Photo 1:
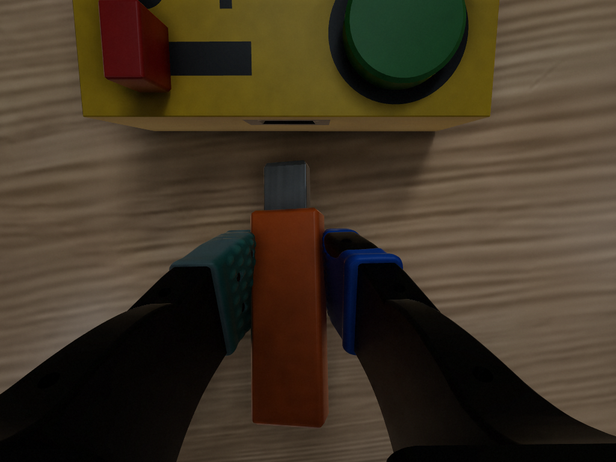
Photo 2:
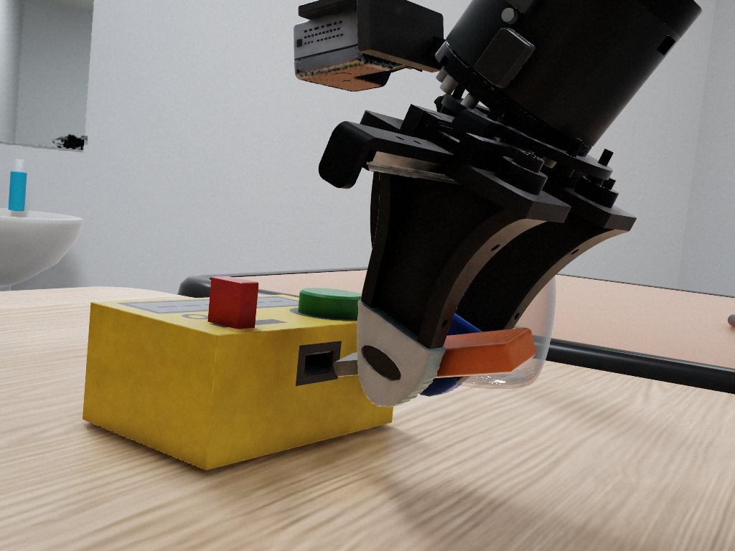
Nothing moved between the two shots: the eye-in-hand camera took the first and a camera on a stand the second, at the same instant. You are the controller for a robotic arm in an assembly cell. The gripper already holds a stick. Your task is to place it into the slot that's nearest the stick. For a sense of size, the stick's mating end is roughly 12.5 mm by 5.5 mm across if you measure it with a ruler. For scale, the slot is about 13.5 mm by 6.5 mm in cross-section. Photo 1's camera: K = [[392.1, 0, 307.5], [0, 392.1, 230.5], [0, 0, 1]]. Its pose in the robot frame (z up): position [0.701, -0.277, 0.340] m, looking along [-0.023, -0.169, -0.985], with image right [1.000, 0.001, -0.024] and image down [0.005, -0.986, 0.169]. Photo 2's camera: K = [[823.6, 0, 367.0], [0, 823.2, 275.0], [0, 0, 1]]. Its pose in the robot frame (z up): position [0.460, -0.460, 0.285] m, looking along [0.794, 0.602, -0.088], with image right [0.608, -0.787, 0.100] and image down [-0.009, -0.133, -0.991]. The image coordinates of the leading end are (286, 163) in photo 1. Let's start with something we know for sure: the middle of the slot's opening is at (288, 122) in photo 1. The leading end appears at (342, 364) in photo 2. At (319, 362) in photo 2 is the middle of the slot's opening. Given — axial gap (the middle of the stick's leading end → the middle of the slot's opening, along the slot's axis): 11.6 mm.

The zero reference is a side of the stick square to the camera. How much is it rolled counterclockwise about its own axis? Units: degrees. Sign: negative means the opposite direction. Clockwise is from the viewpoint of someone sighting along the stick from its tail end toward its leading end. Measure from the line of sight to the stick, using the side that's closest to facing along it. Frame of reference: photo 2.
14
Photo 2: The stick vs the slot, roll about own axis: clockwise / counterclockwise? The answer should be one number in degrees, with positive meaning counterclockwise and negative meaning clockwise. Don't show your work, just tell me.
11
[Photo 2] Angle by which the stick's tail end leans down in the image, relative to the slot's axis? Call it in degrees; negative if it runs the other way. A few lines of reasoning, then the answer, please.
Leading end at (342, 364)
50 mm back along its center line: (462, 354)
If it were straight, that would be at (460, 394)
The difference has a component of 39.6 px up in the image
At about 3.06 px/mm, that's 39.6 / 3.06 = 12.9 mm
Its tail end leans asin(12.9 / 50) = 15° that way, so its leading end points down in the image
Final answer: -15
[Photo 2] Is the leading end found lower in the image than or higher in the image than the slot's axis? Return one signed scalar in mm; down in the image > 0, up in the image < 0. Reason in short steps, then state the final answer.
Leading end at (342, 364), slot at (319, 362)
Gap along the axis ≈ 11.6 mm
Pushed straight in, it lands at (319, 358)
Its miss has a component of 4.1 px up in the image
Scale that way ≈ 2.7 px/mm
Offset = 4.1 / 2.7 = 1.5 mm
Final answer: -1.5
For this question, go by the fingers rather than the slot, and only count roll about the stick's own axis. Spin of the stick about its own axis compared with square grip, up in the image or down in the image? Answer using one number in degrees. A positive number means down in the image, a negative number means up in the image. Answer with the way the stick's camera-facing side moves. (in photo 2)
11
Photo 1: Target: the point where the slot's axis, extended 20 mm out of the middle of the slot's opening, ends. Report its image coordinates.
(288, 191)
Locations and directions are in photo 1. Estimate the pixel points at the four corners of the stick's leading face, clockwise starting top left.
(263, 162), (305, 158), (309, 163), (269, 167)
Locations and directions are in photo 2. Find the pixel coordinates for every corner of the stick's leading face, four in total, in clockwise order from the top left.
(331, 362), (351, 352), (354, 367), (334, 377)
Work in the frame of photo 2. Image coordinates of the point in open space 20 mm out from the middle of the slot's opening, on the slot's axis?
(361, 373)
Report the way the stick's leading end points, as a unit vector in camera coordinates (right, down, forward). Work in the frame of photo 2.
[-0.80, 0.13, 0.58]
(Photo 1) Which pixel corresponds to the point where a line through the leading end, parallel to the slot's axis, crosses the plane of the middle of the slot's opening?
(286, 121)
